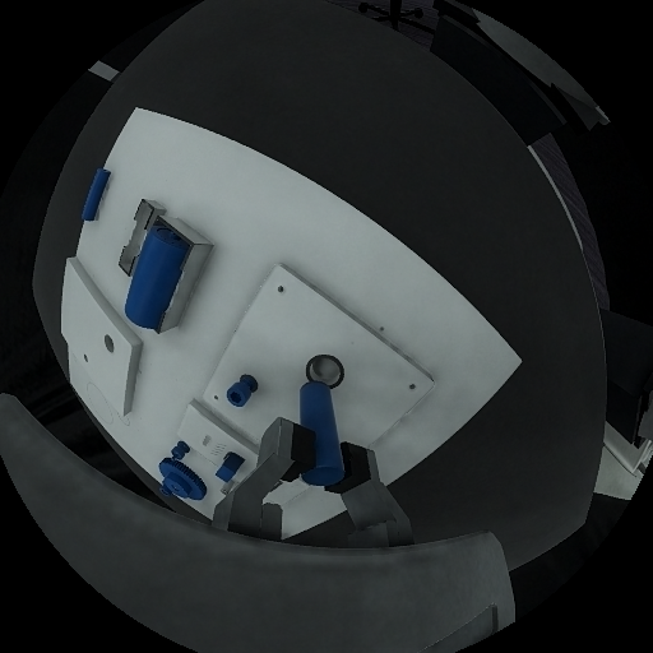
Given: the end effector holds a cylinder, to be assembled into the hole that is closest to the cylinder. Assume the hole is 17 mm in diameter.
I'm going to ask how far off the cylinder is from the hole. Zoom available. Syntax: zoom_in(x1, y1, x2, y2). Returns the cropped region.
zoom_in(200, 340, 370, 510)
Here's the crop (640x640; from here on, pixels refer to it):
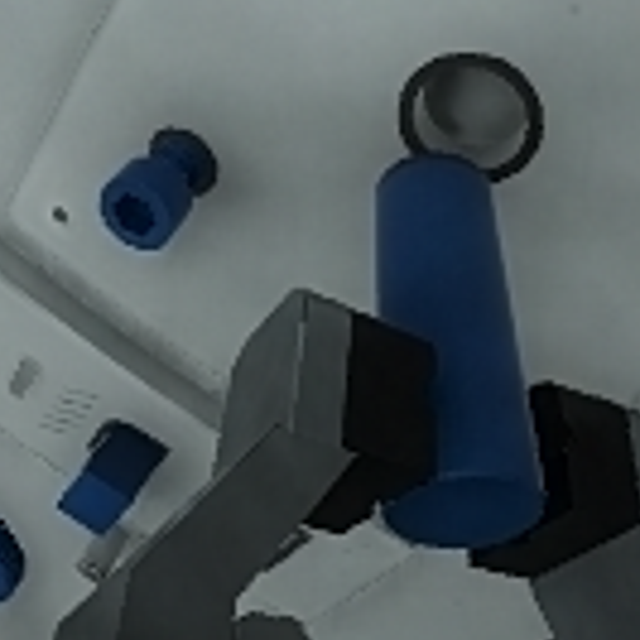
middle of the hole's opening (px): (469, 120)
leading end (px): (433, 194)
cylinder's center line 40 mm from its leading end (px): (453, 438)
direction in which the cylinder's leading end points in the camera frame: [-0.09, -0.43, 0.90]
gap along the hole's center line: 14 mm
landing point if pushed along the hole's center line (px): (450, 147)
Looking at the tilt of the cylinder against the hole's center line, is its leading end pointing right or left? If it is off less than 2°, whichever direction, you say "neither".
left
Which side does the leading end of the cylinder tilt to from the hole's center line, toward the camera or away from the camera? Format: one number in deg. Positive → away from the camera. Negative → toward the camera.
-6
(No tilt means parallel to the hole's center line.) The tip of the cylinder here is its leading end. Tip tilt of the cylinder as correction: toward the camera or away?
As correction, the tip should be tilted 6° away from the camera.
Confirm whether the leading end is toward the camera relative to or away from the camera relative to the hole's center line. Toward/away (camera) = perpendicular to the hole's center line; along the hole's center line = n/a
away
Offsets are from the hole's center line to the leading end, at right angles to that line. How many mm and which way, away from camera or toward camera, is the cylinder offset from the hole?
5 mm away from the camera.
